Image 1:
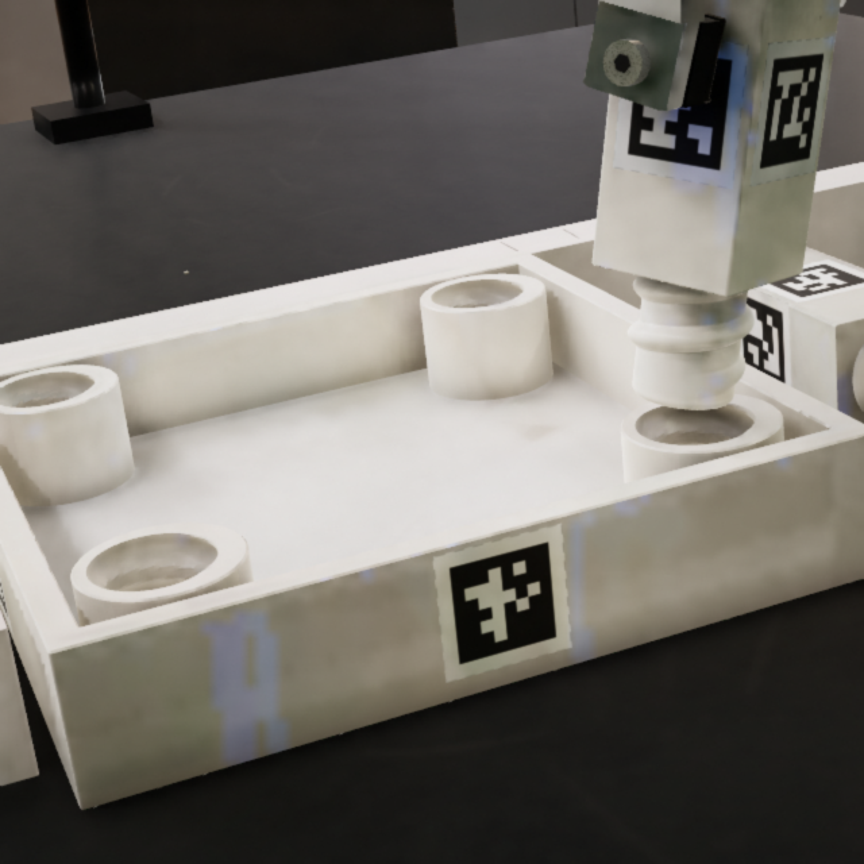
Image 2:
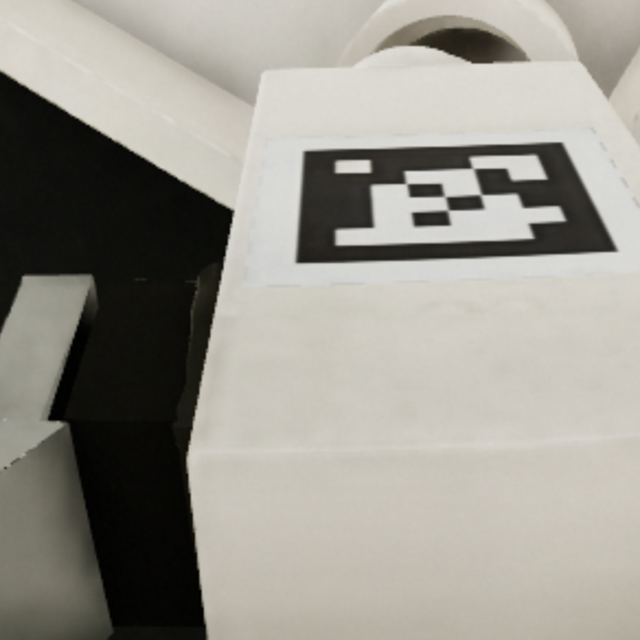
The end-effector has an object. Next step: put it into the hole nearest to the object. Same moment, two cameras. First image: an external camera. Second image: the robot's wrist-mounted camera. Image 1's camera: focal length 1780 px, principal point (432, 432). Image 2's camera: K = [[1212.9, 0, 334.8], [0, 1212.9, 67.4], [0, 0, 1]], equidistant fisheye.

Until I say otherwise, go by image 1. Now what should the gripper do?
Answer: Tilt the object's back end 10° to the left and 4° toward the viewer, pivoting on its leading end. Shift the object 0.002 m to the right and 0.004 m away from the viewer. Then slide it straight in.
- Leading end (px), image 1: (682, 396)
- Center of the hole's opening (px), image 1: (694, 421)
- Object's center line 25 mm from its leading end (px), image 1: (697, 272)
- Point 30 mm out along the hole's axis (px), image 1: (686, 278)
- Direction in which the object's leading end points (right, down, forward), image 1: [-0.07, 0.94, 0.32]
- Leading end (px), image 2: (409, 126)
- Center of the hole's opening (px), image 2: (450, 112)
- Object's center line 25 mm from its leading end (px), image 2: (424, 211)
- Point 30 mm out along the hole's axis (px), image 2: (434, 176)
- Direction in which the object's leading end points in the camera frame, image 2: [0.00, -0.28, 0.96]
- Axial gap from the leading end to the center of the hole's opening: 0.007 m
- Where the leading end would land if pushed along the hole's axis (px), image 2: (414, 113)
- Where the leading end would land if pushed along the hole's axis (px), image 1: (684, 429)
